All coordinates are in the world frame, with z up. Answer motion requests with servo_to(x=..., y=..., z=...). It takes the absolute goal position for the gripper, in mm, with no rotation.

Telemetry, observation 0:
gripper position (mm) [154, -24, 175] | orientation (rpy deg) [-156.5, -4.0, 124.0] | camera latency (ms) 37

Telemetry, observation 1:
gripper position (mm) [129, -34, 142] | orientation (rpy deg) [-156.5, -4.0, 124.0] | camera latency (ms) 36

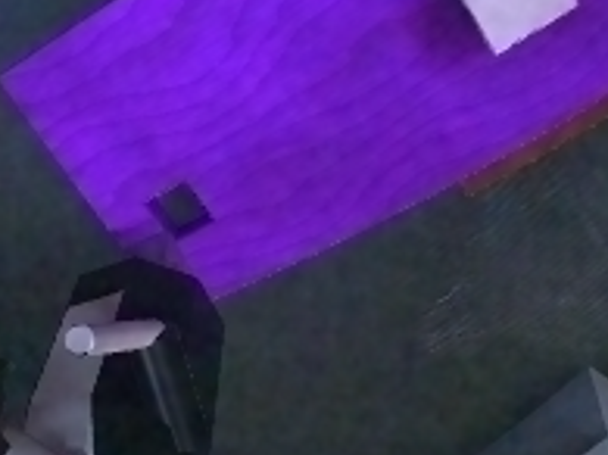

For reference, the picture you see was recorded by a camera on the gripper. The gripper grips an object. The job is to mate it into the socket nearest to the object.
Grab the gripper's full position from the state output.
[129, -34, 142]
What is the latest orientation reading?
[-156.5, -4.0, 124.0]
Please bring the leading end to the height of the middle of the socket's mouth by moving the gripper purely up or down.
servo_to(x=129, y=-34, z=116)
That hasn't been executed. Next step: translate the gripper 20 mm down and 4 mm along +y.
servo_to(x=129, y=-30, z=122)
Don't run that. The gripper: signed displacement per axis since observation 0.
[-25, -10, -33]
